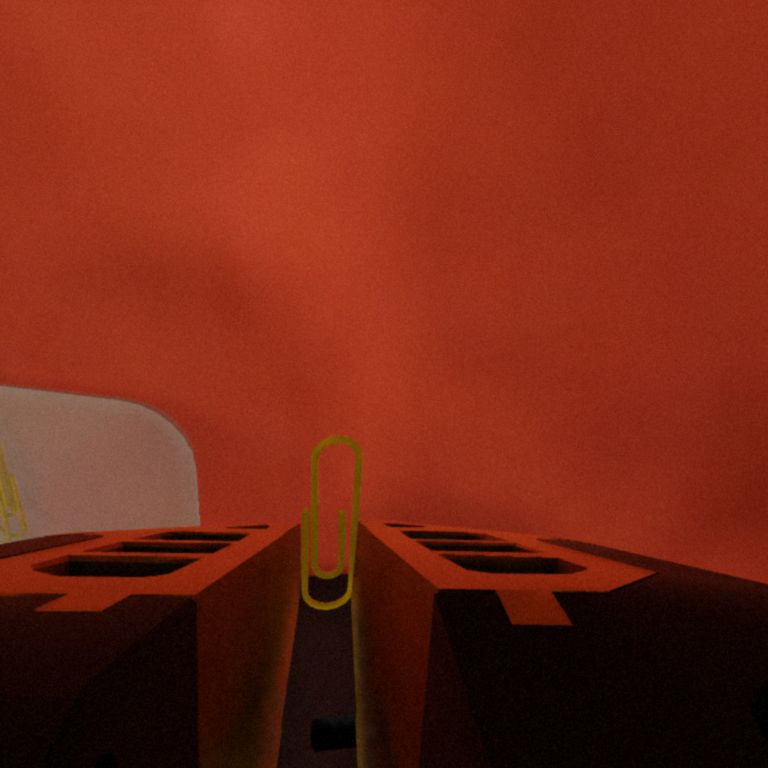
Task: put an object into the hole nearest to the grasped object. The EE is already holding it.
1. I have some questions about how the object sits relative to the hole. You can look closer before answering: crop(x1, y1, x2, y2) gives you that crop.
crop(150, 348, 570, 768)
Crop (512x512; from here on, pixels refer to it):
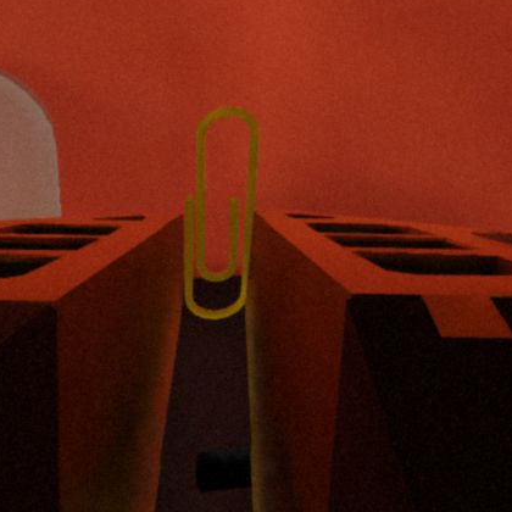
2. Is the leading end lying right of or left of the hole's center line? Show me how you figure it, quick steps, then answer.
Leading end at [216, 317], hole at [239, 467]
Gap along the axis ≈ 34.4 mm
Pushed straight in, it lands at [209, 464]
Its miss has a component of 29.2 px left
Scale that way ≈ 6.08 px/mm
Offset = 29.2 / 6.08 = 4.8 mm
So: left
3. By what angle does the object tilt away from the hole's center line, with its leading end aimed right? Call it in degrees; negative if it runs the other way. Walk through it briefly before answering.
Leading end at [216, 317]
30 mm back along its center line: [220, 141]
If it were straight, that would be at [223, 144]
The difference has a component of 3.5 px left
At about 8.23 px/mm, that's 3.5 / 8.23 = 0.4 mm
Its tail end leans asin(0.4 / 30) = 1° that way, so its leading end points right
So: +1
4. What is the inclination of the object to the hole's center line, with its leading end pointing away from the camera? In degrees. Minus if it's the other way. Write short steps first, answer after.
Leading end at [216, 317]
30 mm back along its center line: [220, 141]
If it were straight, that would be at [223, 144]
The difference has a component of 2.5 px away from the camera
At about 4.84 px/mm, that's 2.5 / 4.84 = 0.5 mm
Its tail end leans asin(0.5 / 30) = 1° that way, so its leading end points toward the camera
So: -1
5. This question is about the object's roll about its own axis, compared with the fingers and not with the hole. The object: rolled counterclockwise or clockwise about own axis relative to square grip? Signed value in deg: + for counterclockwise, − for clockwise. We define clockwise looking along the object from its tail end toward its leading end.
+6
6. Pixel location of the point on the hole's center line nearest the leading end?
[250, 320]
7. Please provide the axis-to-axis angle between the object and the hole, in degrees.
1°
